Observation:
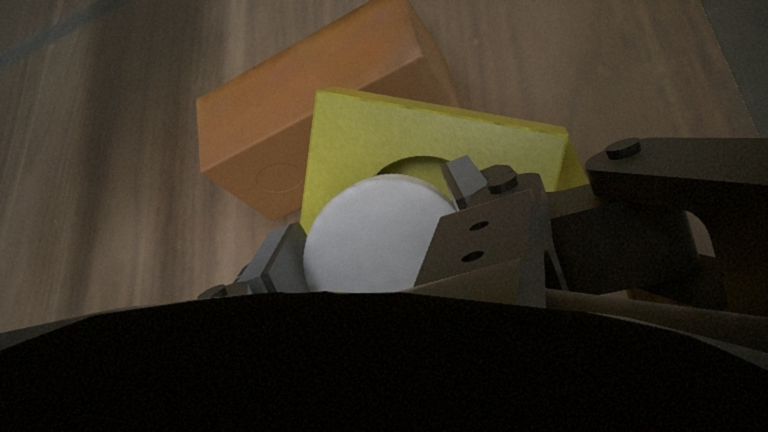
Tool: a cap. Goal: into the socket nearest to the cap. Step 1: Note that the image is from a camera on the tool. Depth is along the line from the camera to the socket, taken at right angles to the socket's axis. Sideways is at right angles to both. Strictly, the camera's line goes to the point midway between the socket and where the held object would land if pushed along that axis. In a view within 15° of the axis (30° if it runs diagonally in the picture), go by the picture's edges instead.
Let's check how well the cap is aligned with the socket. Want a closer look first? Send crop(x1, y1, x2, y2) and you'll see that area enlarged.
crop(230, 30, 590, 390)
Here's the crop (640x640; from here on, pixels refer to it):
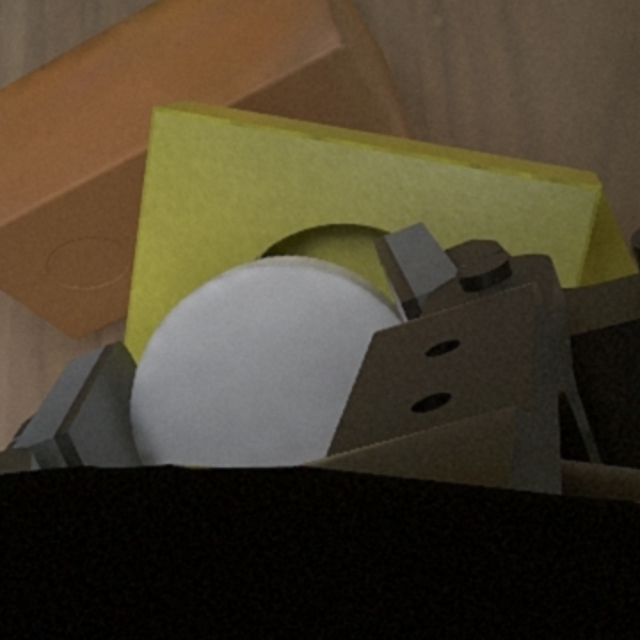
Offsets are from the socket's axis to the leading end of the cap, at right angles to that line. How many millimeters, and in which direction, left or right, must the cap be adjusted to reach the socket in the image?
4.1 mm, right
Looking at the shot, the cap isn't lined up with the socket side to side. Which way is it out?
Left
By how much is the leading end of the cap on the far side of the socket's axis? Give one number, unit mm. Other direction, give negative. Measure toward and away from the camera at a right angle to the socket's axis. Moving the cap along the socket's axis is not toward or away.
-2.2
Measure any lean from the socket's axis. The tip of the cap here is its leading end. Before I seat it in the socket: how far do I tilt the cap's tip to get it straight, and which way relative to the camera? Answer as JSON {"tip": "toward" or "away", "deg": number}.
{"tip": "toward", "deg": 11}
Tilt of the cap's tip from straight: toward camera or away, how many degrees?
Away, 11°
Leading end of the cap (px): [289, 391]
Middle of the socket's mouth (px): [345, 352]
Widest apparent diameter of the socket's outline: 259 px
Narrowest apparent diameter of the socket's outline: 245 px
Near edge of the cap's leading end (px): [358, 274]
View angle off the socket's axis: 17 degrees
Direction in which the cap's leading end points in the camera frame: [0.07, -0.11, 0.99]
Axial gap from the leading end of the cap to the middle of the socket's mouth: 35.5 mm
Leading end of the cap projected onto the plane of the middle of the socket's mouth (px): [331, 328]
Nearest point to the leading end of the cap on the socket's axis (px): [306, 420]
